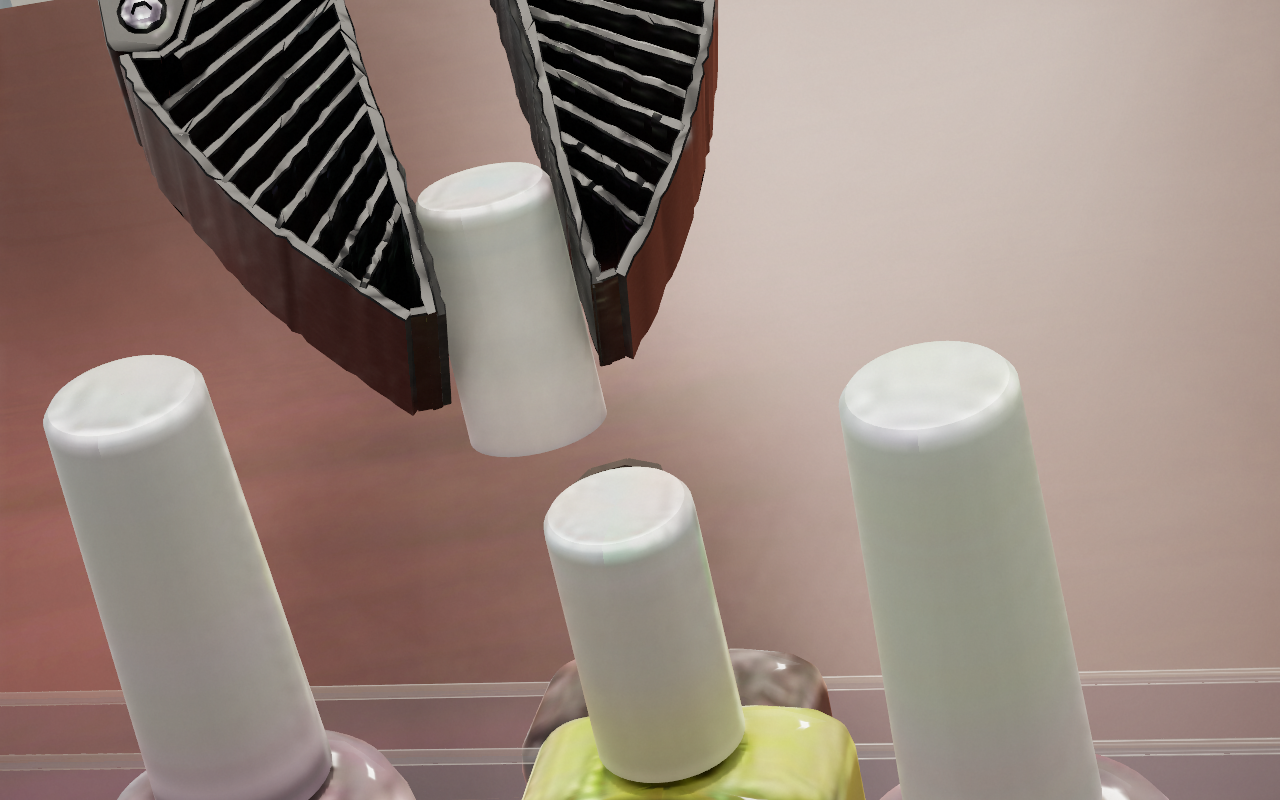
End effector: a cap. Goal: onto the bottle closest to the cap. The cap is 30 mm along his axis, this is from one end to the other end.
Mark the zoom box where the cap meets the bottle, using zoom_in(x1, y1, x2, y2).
zoom_in(240, 70, 910, 740)
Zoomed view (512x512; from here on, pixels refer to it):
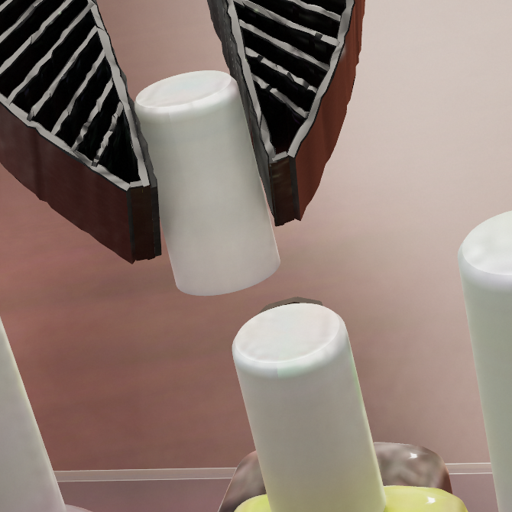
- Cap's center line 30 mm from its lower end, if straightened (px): (185, 99)
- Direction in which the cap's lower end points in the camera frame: [0.21, 0.90, 0.38]
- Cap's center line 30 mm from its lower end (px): (183, 88)
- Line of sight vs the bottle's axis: 59°
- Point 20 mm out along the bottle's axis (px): (262, 208)
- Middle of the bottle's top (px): (288, 318)
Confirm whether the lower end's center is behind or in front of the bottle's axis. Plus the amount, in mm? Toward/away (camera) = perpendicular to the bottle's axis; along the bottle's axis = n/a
In front, 2 mm
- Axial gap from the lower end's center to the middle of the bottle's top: 12 mm
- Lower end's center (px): (228, 272)
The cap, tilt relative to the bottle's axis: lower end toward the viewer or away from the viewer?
Toward
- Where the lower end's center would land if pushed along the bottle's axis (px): (243, 335)
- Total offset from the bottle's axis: 7 mm
